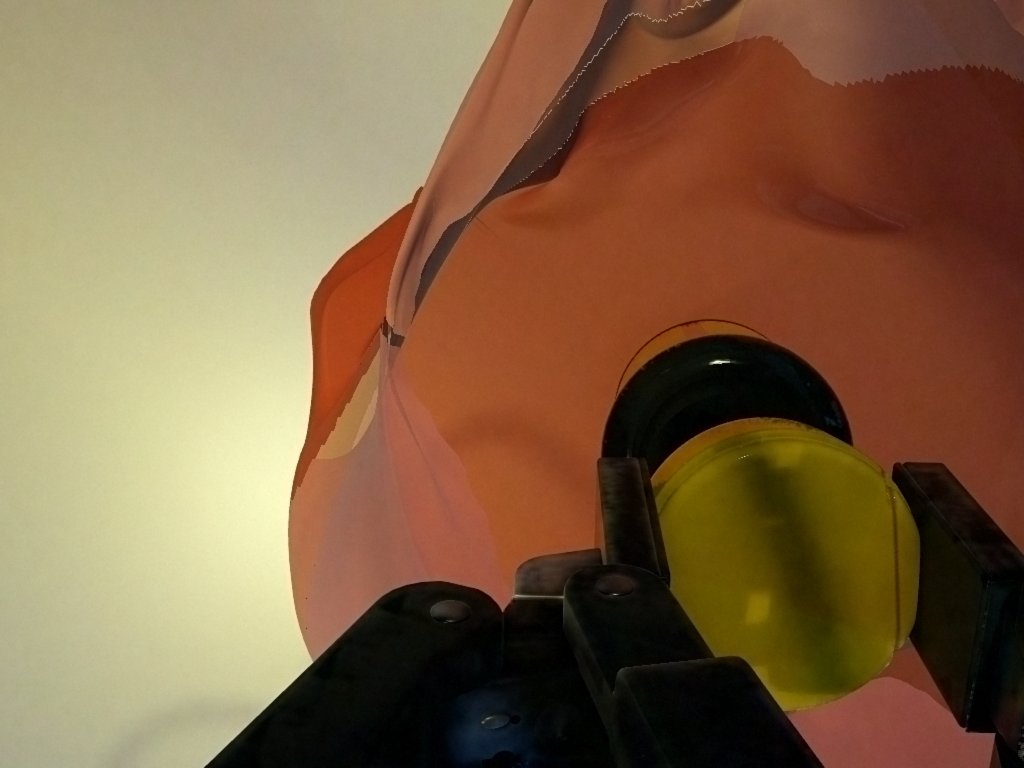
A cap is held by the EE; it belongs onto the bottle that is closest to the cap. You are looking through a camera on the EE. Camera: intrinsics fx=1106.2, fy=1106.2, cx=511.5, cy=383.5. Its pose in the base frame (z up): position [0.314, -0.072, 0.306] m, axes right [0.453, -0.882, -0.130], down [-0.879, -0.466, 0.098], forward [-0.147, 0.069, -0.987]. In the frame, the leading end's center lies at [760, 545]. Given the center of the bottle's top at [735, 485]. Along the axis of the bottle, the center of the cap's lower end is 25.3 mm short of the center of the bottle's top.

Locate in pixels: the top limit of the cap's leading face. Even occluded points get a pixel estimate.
[764, 417]

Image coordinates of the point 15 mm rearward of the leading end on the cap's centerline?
[782, 575]

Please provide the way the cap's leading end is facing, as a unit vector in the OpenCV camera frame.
[0.02, -0.14, 0.99]

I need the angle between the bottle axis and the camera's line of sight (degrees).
11 deg

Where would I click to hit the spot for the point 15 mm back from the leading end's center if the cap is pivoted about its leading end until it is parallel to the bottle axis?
[770, 571]

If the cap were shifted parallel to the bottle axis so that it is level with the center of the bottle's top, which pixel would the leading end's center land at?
[747, 510]

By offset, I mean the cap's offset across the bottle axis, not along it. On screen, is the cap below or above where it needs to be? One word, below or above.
below

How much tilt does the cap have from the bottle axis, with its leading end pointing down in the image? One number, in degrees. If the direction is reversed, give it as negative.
-2

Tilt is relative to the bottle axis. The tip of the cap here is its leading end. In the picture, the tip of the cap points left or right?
left

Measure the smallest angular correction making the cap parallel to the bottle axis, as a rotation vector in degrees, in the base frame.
[-7, -1, 0]

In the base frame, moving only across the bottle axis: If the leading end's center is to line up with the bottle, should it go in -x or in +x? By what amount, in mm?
+x, 3 mm

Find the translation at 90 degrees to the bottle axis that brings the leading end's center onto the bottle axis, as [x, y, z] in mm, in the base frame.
[3.0, 3.9, 0.0]

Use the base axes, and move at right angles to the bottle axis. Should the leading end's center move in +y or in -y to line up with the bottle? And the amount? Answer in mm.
+y, 4 mm

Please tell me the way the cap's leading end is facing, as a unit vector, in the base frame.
[-0.01, 0.12, -0.99]

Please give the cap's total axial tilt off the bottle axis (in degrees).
7 deg
